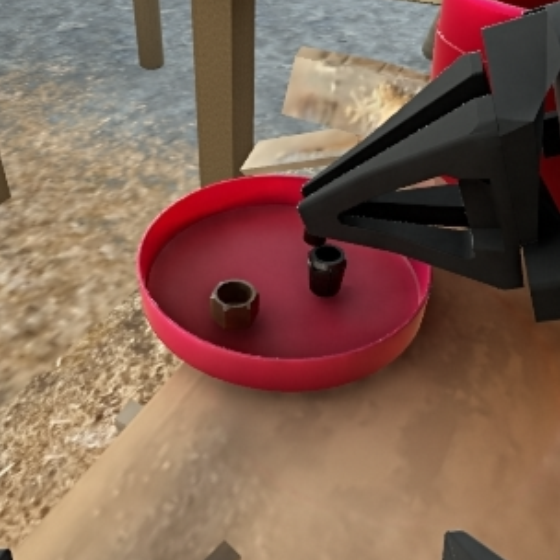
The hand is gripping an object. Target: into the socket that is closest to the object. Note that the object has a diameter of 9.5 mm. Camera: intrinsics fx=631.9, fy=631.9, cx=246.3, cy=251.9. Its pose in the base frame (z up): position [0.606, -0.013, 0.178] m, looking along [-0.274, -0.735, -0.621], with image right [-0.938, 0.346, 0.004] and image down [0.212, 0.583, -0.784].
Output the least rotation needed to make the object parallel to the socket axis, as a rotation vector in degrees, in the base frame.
[8, 5, 0]

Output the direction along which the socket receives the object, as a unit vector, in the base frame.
[0.00, 0.00, -1.00]

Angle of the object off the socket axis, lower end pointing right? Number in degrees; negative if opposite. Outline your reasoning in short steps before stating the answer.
Lower end at (314, 239)
10 mm back along its center line: (319, 220)
If it were straight, that would be at (316, 218)
The difference has a component of 3.6 px right
At about 2.55 px/mm, that's 3.6 / 2.55 = 1.4 mm
Its top leans asin(1.4 / 10) = 8° that way, so its lower end points left
Answer: -8

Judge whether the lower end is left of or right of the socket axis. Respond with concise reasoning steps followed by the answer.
Lower end at (314, 239), socket at (327, 253)
Gap along the axis ≈ 2.4 mm
Pushed straight in, it lands at (313, 243)
Its miss has a component of 14.9 px left
Scale that way ≈ 2.5 px/mm
Offset = 14.9 / 2.5 = 6.0 mm
Answer: Left

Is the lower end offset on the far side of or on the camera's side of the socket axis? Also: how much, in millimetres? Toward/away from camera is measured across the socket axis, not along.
Far side, 5.8 mm

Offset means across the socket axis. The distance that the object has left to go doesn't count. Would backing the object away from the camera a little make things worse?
Yes

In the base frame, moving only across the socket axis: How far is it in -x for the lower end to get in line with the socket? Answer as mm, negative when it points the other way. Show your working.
Move right ≈ 6.0 mm, along [-0.88, 0.48, 0.00]
Move away from the camera ≈ -5.8 mm, along [-0.48, -0.88, 0.00]
x: 6.0 × -0.88 + -5.8 × -0.48 = -2.5 mm
Answer: 2.5

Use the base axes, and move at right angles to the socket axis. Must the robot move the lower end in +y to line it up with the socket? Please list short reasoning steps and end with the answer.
Move right ≈ 6.0 mm, along [-0.88, 0.48, 0.00]
Move away from the camera ≈ -5.8 mm, along [-0.48, -0.88, 0.00]
y: 6.0 × 0.48 + -5.8 × -0.88 = 8.0 mm
Answer: Yes

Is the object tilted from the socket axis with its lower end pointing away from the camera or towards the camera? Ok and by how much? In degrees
Away, 5°

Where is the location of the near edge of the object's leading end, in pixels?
(313, 246)

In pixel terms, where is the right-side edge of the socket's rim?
(340, 255)

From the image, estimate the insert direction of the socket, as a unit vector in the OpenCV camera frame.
[0.00, 0.78, 0.62]

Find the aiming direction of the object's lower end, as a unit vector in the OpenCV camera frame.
[-0.13, 0.70, 0.70]
